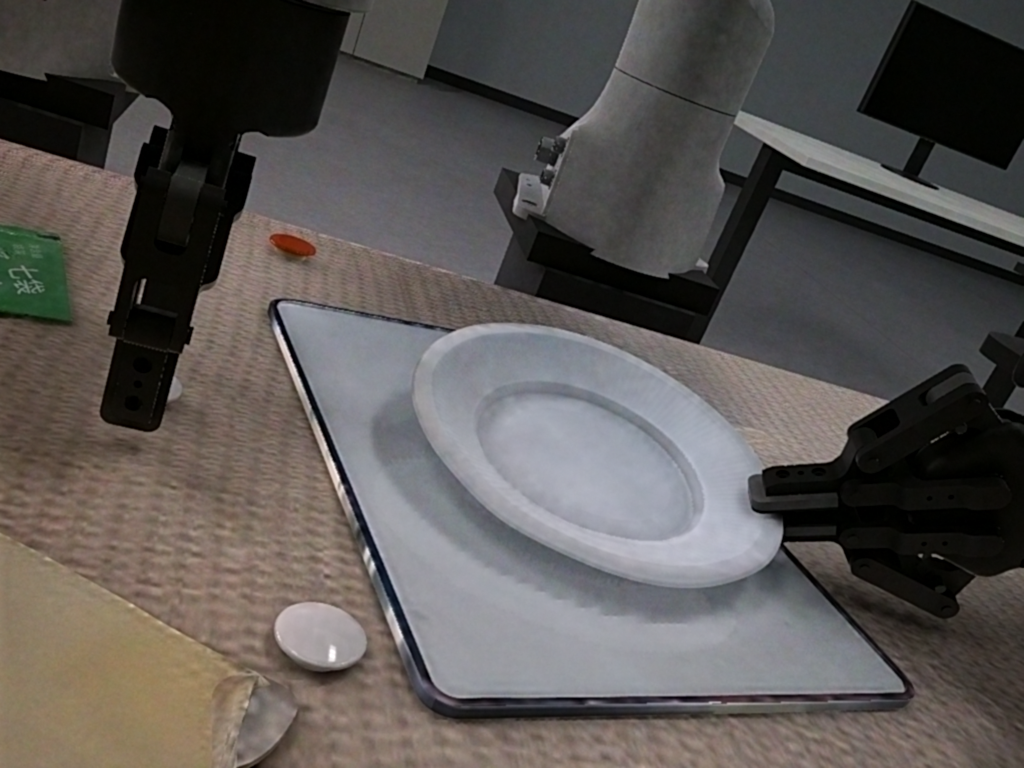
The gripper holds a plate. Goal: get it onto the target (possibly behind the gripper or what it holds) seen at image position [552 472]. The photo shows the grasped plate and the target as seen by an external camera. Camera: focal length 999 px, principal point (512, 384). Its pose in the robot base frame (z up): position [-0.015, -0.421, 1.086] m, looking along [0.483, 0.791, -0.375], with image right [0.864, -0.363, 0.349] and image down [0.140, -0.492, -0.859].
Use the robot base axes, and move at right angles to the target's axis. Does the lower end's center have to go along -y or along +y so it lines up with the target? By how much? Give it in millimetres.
12.6 mm +y
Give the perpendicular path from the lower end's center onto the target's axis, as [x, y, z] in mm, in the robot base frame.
[-6.6, 12.6, 0.0]
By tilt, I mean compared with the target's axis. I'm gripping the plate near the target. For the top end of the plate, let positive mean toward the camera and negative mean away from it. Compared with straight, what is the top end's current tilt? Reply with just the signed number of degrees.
7.9
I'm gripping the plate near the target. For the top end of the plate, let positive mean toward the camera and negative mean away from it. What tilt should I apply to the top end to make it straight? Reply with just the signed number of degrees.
-7.9
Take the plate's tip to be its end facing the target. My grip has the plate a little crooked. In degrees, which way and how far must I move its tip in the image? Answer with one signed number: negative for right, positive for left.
-2.5°
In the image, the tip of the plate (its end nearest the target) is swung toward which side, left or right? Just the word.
left
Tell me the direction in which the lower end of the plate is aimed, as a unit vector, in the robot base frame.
[0.05, 0.14, -0.99]
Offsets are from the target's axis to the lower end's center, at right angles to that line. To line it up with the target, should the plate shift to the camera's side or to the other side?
the other side
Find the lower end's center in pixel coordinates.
(586, 463)
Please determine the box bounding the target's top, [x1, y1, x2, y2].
[272, 299, 917, 703]
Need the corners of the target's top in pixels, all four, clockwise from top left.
(272, 299), (608, 361), (917, 695), (435, 703)
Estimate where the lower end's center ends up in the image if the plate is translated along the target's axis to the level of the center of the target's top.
(575, 488)
